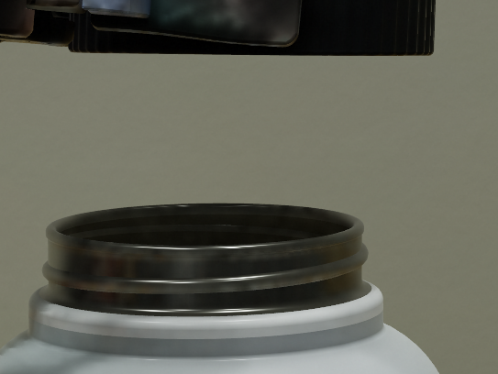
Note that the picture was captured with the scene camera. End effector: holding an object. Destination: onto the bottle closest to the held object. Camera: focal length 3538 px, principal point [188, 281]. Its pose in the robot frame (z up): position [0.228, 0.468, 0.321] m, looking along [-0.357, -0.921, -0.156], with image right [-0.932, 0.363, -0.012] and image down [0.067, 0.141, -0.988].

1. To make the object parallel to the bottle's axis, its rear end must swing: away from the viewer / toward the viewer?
Toward
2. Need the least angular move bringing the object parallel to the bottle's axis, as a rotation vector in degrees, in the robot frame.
[-4, 3, 0]
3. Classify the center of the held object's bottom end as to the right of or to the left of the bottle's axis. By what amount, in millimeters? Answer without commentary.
8.9 mm right
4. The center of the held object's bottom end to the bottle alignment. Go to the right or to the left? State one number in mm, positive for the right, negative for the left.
-8.9
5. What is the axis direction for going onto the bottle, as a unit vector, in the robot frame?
[0.00, 0.00, -1.00]
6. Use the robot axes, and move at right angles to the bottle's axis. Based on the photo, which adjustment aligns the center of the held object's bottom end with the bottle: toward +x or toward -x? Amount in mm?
10.4 mm +x
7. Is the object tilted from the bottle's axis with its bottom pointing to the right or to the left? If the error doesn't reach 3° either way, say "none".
none
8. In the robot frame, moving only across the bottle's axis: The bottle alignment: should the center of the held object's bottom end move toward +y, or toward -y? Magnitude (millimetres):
2.1 mm +y
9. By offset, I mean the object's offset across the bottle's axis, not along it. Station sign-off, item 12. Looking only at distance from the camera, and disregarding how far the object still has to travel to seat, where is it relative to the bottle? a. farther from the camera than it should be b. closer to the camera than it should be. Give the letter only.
a
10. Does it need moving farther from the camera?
No.
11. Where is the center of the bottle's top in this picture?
[204, 223]
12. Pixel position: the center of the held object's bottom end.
[250, 54]
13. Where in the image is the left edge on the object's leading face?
[67, 52]
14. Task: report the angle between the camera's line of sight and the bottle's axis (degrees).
82
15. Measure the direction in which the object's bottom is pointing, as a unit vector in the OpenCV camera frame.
[-0.01, 1.00, 0.07]
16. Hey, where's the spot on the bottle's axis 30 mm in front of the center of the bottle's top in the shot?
[202, 62]
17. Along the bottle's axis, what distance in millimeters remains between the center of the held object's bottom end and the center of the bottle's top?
30.9 mm
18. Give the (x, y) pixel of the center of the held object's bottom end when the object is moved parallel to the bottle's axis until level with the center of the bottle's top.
[252, 218]
